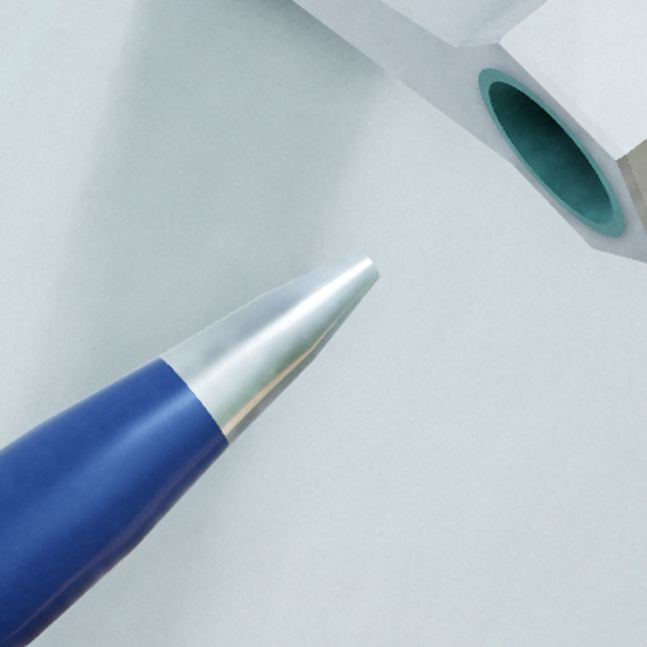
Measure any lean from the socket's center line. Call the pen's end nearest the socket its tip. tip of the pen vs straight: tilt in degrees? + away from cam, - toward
+10°

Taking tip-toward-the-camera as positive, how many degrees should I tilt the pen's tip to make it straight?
10 degrees

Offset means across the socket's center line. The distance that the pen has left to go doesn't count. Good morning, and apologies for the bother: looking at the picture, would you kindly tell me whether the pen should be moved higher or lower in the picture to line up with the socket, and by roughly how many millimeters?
Lower, by 2 mm

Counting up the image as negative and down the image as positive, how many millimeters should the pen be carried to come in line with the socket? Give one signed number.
+2 mm
